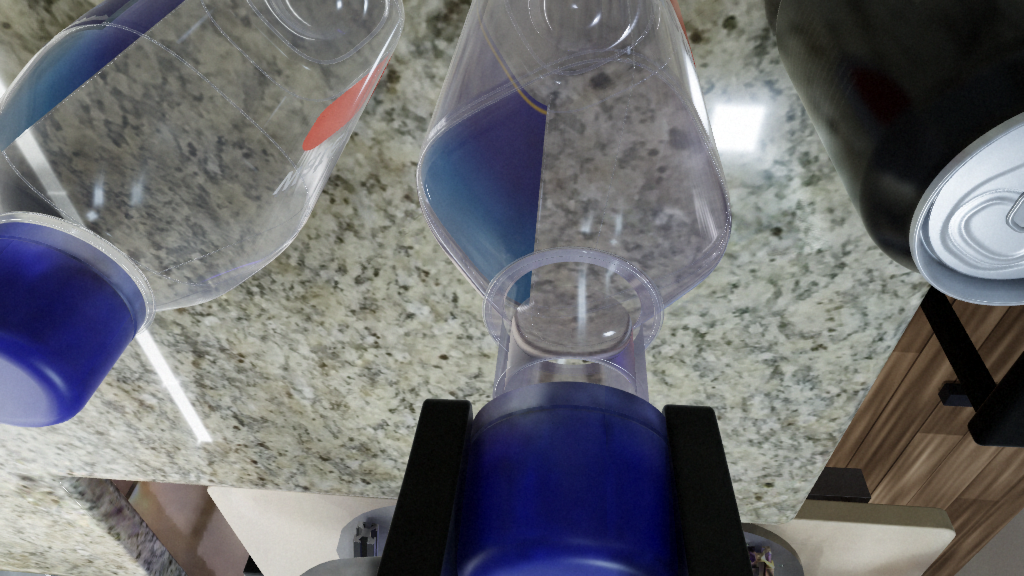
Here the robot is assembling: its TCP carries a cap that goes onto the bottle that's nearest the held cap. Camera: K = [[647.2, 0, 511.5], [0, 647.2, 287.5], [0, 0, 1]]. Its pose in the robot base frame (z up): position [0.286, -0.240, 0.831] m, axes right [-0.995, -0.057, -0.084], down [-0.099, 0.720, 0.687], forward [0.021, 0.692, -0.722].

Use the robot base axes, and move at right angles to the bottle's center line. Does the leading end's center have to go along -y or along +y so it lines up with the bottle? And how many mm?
0 mm
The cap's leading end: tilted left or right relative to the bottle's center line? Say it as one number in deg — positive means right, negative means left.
-0.3
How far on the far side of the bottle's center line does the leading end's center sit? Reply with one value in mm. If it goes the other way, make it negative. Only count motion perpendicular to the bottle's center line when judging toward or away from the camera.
0
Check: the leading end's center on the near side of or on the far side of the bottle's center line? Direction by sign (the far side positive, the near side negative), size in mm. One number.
0
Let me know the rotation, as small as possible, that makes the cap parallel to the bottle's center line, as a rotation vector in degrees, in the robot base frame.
[3, 1, 0]
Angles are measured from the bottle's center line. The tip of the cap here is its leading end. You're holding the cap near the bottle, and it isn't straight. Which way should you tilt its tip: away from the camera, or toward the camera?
away
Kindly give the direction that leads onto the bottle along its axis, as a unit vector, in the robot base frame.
[0.00, 0.00, -1.00]
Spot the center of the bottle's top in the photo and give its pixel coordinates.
(569, 402)
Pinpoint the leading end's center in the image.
(570, 437)
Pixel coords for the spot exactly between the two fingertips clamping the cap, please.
(571, 449)
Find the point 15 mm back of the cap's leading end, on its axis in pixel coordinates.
(569, 533)
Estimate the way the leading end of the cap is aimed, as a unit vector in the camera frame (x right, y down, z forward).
[0.08, -0.73, 0.68]
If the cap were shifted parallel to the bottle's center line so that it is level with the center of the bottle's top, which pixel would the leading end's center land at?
(571, 400)
